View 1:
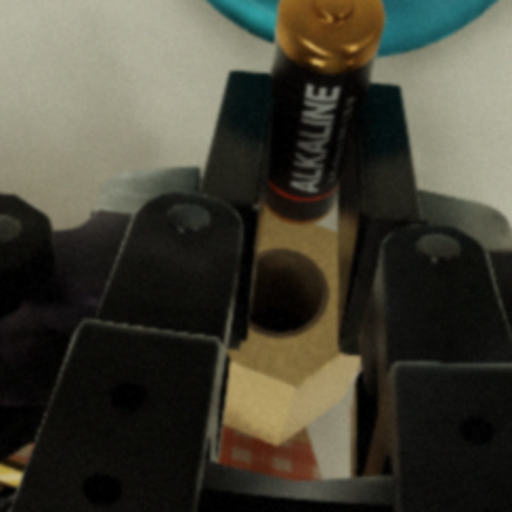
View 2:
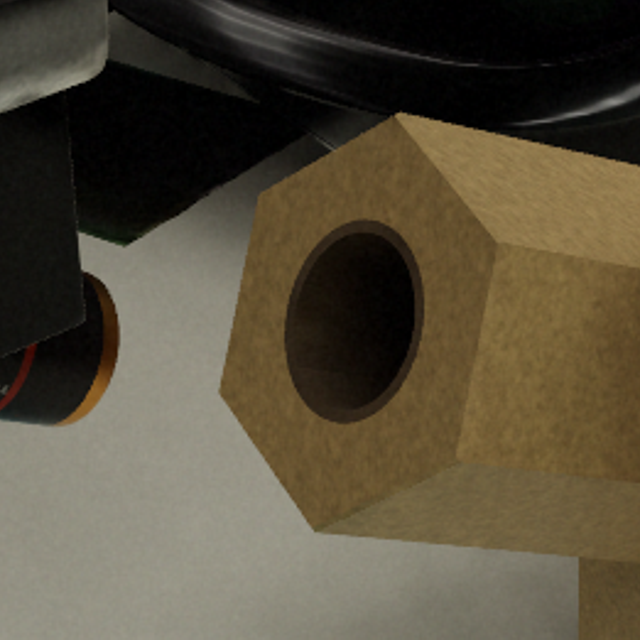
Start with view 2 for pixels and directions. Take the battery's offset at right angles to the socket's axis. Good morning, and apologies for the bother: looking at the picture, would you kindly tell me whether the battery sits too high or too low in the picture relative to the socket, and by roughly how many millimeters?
Too low, by 6.4 mm
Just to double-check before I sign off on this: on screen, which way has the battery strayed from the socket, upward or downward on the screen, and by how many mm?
Downward, 6.4 mm
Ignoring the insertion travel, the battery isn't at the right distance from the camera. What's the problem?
It's too far from the camera.
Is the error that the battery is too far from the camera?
Yes
